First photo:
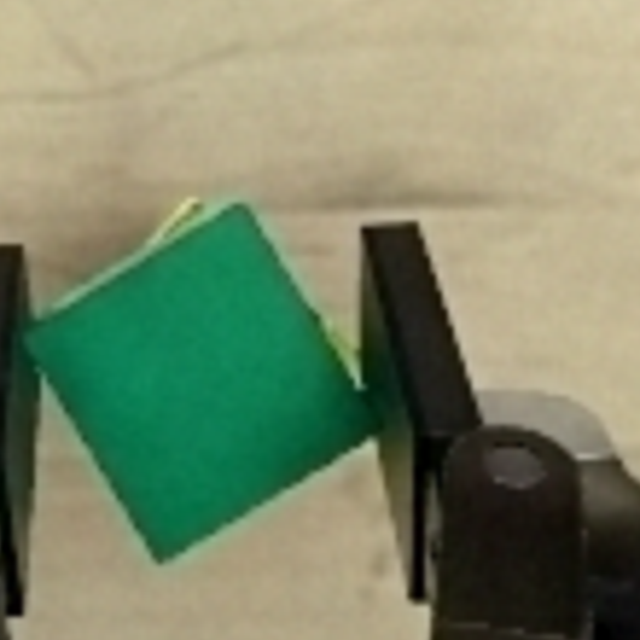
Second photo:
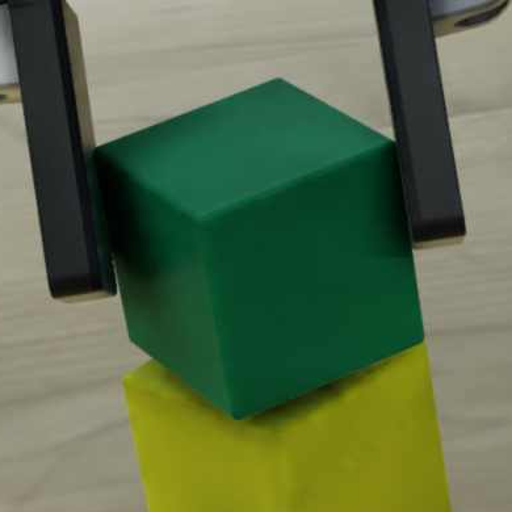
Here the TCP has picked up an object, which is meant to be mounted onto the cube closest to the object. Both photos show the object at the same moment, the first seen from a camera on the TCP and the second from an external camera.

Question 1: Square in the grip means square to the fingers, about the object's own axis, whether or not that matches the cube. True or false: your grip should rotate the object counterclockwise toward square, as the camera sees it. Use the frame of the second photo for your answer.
False
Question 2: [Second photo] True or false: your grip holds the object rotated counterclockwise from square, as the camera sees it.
True
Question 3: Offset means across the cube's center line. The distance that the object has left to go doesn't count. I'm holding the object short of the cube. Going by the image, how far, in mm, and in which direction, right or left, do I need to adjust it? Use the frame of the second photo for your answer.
1 mm, left
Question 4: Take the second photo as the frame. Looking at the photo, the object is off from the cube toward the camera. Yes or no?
Yes
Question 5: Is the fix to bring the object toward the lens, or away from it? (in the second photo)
Away from the lens, 2 mm.
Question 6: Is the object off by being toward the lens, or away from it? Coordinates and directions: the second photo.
Toward the lens, 2 mm.
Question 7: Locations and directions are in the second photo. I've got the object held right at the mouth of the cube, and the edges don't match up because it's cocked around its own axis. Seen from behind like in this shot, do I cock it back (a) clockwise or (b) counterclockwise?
b
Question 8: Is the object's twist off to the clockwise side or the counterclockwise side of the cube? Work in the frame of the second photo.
clockwise
